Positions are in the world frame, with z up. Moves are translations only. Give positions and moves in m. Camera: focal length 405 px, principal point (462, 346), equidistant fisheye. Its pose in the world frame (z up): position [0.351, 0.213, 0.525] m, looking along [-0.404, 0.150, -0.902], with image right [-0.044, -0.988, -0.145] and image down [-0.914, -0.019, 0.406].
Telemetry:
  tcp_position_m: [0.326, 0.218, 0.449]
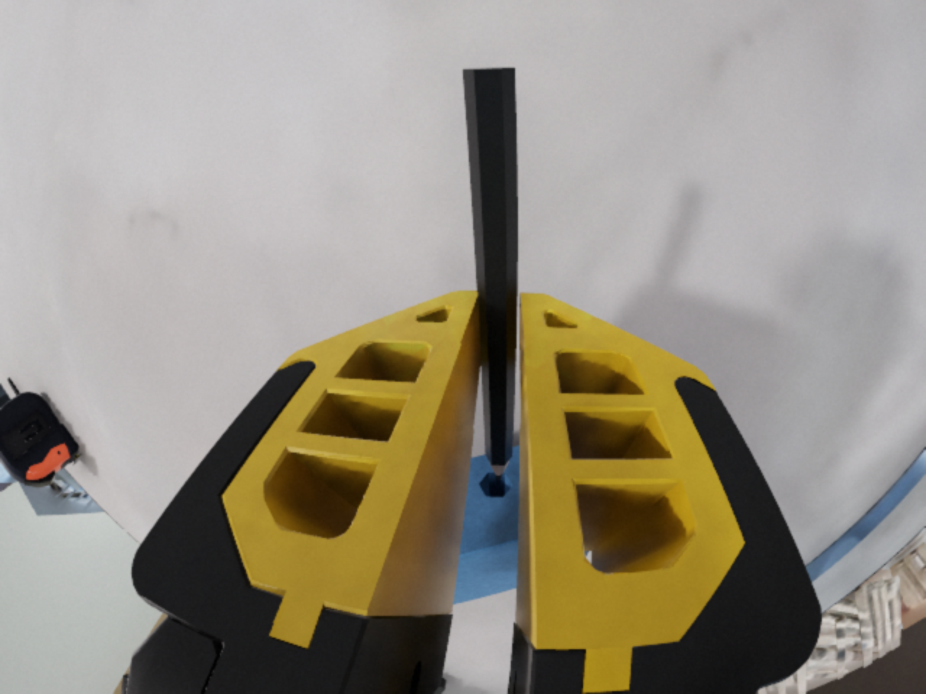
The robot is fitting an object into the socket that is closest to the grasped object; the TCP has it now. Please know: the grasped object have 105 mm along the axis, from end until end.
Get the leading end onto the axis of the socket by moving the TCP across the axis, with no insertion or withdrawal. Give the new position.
[0.326, 0.219, 0.450]
